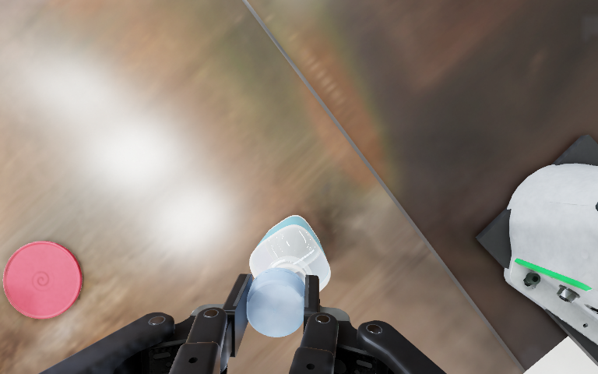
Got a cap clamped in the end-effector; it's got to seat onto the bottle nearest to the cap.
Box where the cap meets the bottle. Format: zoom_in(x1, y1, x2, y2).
zoom_in(220, 220, 340, 340)
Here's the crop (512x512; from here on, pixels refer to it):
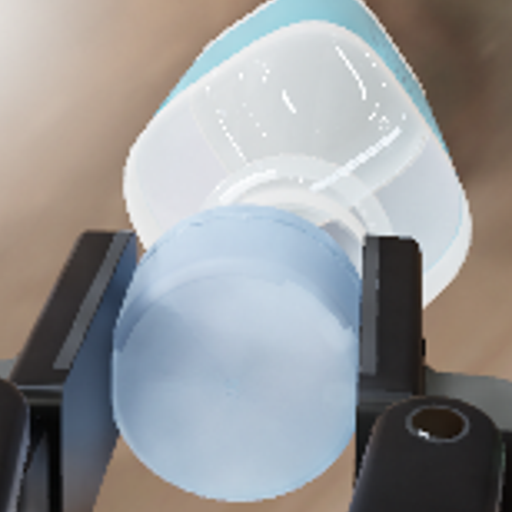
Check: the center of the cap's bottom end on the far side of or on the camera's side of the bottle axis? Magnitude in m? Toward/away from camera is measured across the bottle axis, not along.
Camera's side, 0.0025 m
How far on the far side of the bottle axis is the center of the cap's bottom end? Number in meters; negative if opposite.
-0.0025
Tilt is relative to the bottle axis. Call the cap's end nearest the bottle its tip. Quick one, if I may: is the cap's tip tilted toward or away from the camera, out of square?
Toward
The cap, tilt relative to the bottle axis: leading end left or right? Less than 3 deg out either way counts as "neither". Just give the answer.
neither
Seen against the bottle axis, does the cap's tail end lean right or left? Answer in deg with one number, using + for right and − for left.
0
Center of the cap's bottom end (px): (247, 317)
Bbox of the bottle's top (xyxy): [191, 201, 382, 393]
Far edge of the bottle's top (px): (272, 392)
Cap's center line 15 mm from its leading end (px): (235, 382)
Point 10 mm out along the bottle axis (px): (284, 322)
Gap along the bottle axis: 0.0169 m
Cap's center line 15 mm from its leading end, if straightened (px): (238, 363)
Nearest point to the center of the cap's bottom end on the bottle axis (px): (282, 342)
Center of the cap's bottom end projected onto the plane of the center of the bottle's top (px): (255, 274)
